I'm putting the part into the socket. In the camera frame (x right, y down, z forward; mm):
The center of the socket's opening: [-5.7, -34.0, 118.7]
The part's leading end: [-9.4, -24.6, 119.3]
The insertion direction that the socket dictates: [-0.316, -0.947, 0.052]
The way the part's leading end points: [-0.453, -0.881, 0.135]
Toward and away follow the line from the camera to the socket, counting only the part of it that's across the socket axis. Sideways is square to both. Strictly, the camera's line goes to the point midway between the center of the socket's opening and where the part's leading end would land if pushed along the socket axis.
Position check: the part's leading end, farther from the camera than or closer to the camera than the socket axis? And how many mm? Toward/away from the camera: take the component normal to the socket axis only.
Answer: 0.9 mm farther

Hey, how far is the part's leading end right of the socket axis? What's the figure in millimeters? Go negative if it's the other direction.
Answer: -6.5

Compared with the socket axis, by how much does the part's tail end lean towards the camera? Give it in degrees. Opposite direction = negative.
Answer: +5

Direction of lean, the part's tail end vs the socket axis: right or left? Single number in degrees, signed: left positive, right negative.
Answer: -9
